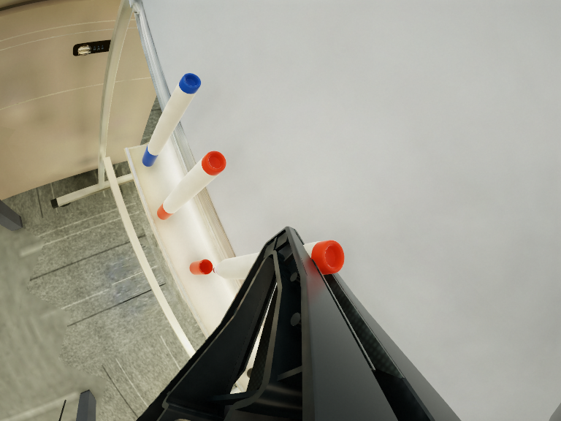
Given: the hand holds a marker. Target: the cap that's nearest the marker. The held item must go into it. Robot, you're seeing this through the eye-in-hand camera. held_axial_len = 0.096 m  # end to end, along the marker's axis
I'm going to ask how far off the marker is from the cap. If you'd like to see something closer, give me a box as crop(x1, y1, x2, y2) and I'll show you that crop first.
crop(180, 220, 280, 320)
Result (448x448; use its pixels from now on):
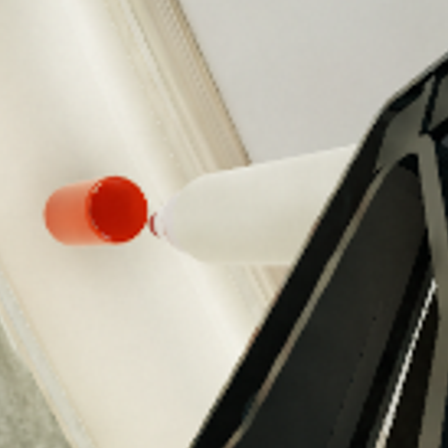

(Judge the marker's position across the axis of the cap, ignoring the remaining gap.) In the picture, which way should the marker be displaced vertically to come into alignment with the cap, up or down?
Up

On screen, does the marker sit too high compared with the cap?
No

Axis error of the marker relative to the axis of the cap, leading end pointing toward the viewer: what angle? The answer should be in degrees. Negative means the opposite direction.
-1

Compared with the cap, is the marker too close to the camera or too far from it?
Too close

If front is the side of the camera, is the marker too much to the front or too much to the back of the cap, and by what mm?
Too much to the front, 4 mm.

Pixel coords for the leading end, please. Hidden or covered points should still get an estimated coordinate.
(153, 225)

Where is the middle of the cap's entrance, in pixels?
(117, 209)

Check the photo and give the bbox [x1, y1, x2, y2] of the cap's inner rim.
[90, 180, 144, 238]

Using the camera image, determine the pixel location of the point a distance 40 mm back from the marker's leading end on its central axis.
(291, 212)

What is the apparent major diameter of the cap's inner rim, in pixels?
59 px

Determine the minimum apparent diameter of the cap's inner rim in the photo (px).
54 px

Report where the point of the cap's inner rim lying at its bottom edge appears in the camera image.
(121, 238)

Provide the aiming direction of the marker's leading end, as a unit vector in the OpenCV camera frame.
[-0.58, 0.23, 0.78]

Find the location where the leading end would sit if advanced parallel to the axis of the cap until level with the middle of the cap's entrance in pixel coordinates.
(97, 229)

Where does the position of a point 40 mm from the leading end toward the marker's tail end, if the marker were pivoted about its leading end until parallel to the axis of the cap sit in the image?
(298, 211)
